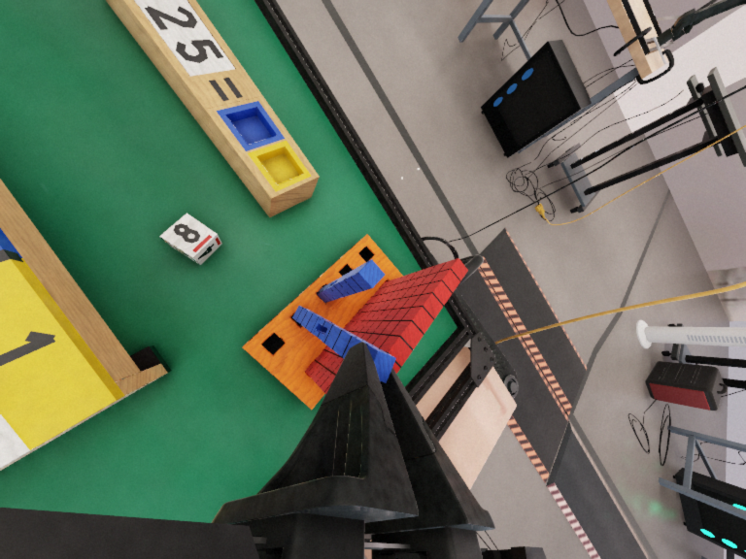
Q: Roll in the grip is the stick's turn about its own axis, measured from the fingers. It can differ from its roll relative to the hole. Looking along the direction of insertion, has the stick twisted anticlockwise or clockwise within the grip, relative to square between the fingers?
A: anticlockwise

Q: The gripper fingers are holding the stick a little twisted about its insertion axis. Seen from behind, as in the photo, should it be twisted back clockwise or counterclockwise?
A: Clockwise

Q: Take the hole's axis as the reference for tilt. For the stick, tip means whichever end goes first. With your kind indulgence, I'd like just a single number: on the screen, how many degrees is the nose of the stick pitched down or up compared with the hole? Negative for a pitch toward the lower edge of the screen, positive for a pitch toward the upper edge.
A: +13°

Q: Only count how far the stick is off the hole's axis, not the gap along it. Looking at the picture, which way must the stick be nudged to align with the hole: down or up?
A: Down

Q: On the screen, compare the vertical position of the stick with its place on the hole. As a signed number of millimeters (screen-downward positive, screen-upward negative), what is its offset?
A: -3 mm

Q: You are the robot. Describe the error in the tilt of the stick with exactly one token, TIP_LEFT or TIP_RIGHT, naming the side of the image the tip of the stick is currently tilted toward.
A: TIP_LEFT

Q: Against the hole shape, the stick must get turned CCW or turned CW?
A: CW

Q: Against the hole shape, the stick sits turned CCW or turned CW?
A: CCW
